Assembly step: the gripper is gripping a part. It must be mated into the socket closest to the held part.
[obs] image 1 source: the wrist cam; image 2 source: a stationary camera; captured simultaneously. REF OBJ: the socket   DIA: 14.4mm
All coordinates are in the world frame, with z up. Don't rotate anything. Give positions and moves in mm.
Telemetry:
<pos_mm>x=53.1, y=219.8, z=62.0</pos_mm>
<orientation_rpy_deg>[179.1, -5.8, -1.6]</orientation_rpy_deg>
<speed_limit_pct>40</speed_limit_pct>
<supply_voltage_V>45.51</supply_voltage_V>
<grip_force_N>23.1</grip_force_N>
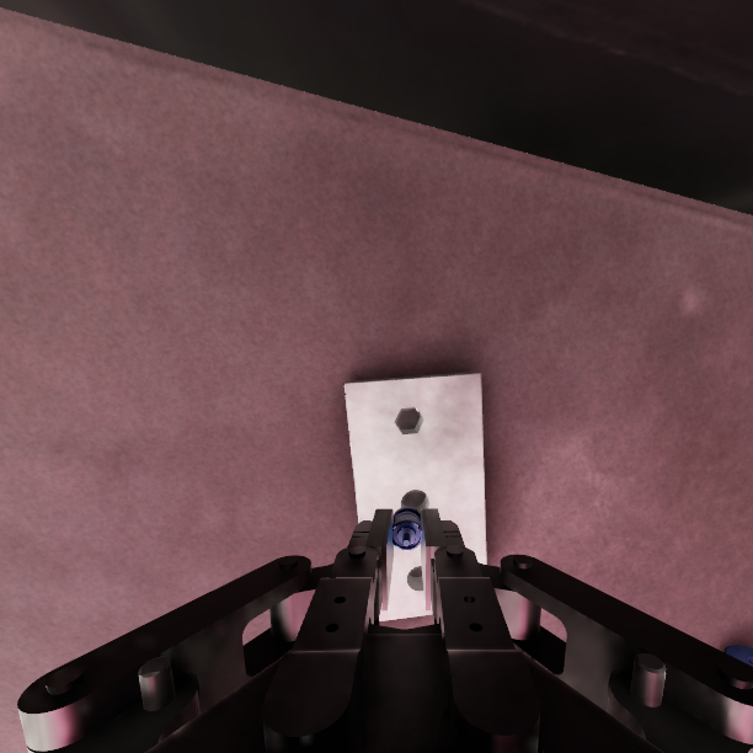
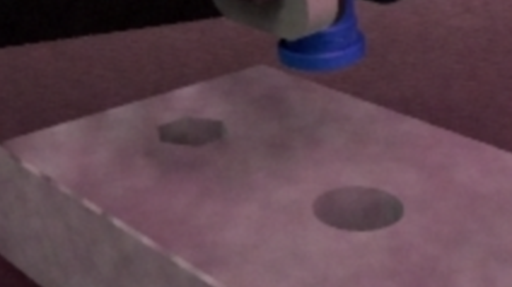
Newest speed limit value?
40%

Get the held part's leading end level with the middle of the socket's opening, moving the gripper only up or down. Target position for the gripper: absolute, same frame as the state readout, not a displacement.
x=53.1, y=219.8, z=36.4
